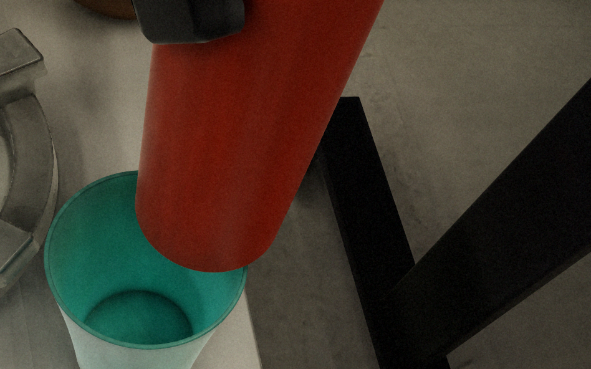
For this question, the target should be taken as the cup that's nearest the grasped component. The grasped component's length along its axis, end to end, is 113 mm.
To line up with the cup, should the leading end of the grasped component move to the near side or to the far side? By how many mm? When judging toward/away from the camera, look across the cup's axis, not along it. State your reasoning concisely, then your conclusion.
Bottom at [208, 209], cup at [150, 253]
Gap along the axis ≈ 5.8 mm
Pushed straight in, it lands at [205, 220]
Its miss has a component of 43.2 px to the far side
Scale that way ≈ 3.54 px/mm
Offset = 43.2 / 3.54 = 12.2 mm
Answer: 12.2 mm to the near side

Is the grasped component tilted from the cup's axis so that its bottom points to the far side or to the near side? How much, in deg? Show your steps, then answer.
If it were straight, the grasped component would be seen about 31° from end-on
It's seen about 31° from end-on
Its rear end leans 31 - 31 = 0°
Answer: 0 deg

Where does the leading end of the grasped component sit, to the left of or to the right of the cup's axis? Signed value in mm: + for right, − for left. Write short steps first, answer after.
Bottom at [208, 209], cup at [150, 253]
Gap along the axis ≈ 5.8 mm
Pushed straight in, it lands at [205, 220]
Its miss has a component of 47.3 px right
Scale that way ≈ 4.09 px/mm
Offset = 47.3 / 4.09 = 11.6 mm
Answer: 11.6

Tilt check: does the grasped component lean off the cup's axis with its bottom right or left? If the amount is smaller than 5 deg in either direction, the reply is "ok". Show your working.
Bottom at [208, 209]
50 mm back along its center line: [247, 72]
If it were straight, that would be at [246, 72]
The difference has a component of 1.3 px right
At about 5.52 px/mm, that's 1.3 / 5.52 = 0.2 mm
Its rear end leans asin(0.2 / 50) = 0° that way
Answer: ok
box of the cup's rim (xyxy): [48, 173, 243, 342]
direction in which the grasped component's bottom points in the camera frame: [-0.26, 0.45, 0.86]
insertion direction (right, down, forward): [-0.25, 0.45, 0.86]
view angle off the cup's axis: 27 deg
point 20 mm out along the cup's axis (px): [156, 212]
